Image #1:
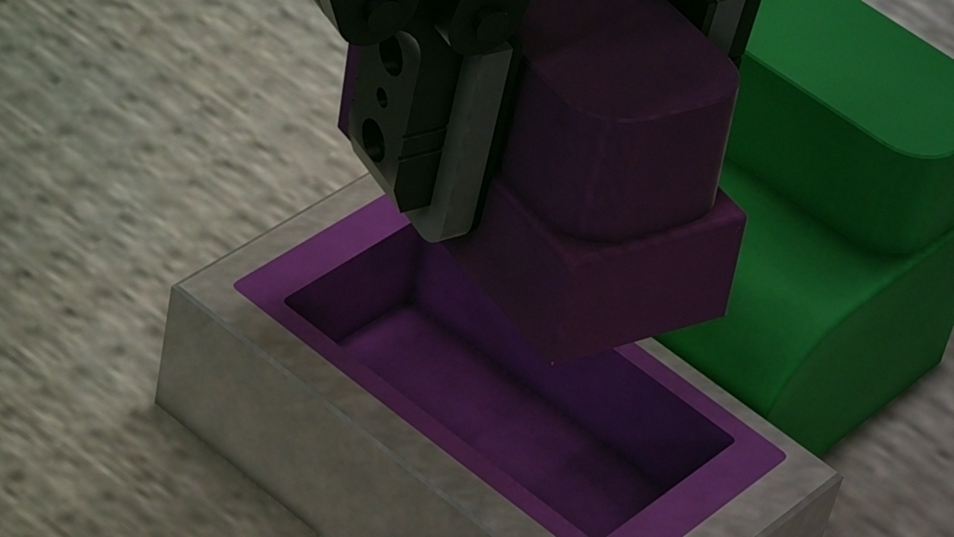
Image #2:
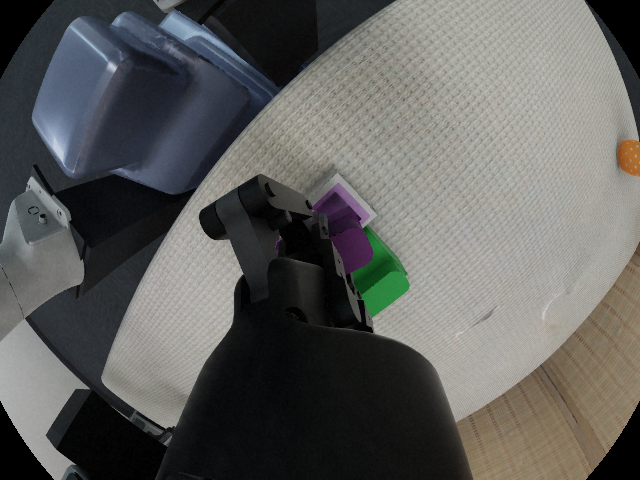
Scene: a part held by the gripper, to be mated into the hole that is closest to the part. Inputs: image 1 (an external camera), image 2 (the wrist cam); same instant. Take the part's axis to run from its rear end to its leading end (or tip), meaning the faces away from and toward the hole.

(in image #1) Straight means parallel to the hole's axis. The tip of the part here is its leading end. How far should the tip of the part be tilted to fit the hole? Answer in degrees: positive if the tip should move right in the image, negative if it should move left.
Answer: -3.2°

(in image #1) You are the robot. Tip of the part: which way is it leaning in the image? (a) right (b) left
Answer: a

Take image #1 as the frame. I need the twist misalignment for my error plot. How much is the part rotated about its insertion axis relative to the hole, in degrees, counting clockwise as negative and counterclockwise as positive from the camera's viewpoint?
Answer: -17.5°

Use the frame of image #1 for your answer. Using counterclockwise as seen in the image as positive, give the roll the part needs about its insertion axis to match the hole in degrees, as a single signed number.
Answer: 17.5

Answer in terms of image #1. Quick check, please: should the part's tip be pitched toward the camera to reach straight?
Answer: No

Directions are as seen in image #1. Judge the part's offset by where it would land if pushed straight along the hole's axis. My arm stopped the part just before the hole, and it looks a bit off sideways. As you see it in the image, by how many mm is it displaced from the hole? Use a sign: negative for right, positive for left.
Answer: +3 mm
